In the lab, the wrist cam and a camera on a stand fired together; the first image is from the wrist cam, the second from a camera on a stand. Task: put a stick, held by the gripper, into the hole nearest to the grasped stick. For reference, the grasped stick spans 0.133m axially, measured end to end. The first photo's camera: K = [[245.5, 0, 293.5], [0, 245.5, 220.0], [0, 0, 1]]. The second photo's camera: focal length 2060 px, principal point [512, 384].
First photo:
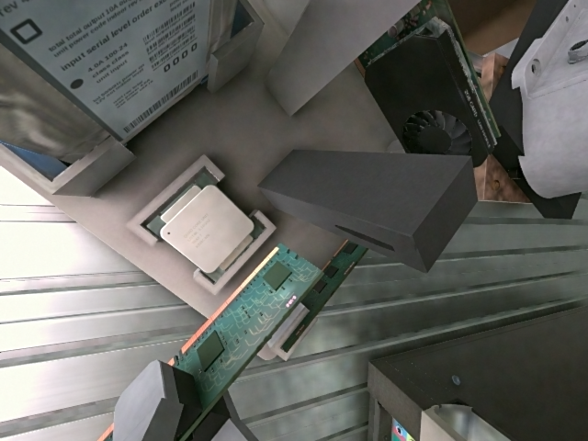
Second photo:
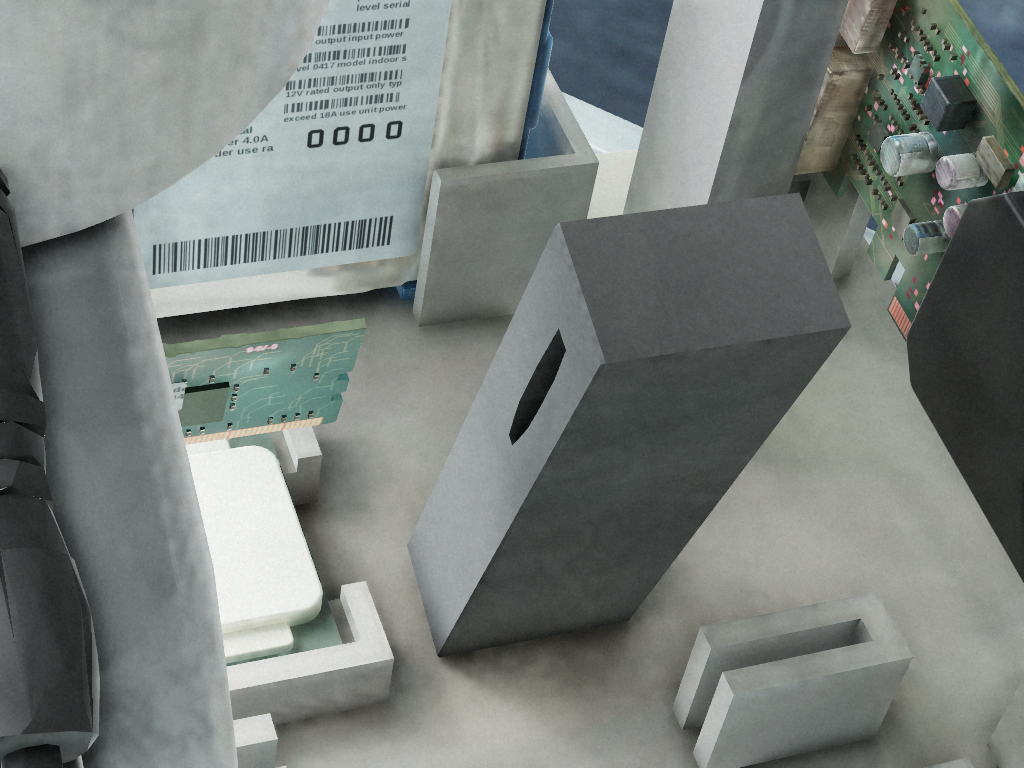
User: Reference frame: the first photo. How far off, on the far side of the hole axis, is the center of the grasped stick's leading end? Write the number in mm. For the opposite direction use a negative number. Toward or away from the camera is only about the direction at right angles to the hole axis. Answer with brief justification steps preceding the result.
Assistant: The first photo: leading end at [299, 256], hole at [361, 236]
The second photo: leading end at [349, 372], hole at [535, 392]
Let g be the gap along the axis, d the offset away from the first photo's camera, and s the offset to the right in the first photo
s ≈ -14.1 mm
In the first photo it looks 21.5 mm out along the axis: 0.94 g + 0.34 d + 0.02 s = 21.5
In the second photo it looks -7.1 mm across the axis (down is positive): 0.94 d + 0.34 s = -7.1
Solving: g = 24.1 mm, d = -2.5 mm
=> -2.5
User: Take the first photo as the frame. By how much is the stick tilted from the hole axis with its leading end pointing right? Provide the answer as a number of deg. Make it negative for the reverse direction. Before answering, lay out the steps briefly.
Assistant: Leading end at [299, 256]
50 mm back along its center line: [208, 358]
If it were straight, that would be at [209, 360]
The difference has a component of 1.6 px left
At about 2.78 px/mm, that's 1.6 / 2.78 = 0.6 mm
Its back end leans asin(0.6 / 50) = 1° that way, so its leading end points right
=> 1
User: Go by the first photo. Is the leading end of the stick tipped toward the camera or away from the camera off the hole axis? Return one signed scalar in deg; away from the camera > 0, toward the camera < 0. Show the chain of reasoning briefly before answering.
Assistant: If it were straight, the stick would be seen about 83° from end-on
It's seen about 83° from end-on
Its back end leans 83 - 83 = 0°
=> 0
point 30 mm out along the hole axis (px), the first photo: [316, 291]
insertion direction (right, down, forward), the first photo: [0.66, -0.72, 0.22]
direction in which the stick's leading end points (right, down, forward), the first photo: [0.67, -0.71, 0.22]
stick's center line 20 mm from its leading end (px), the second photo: [218, 391]
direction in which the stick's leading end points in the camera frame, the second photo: [0.94, -0.14, 0.31]
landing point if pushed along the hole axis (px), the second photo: [501, 350]
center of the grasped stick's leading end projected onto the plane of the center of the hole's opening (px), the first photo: [336, 213]
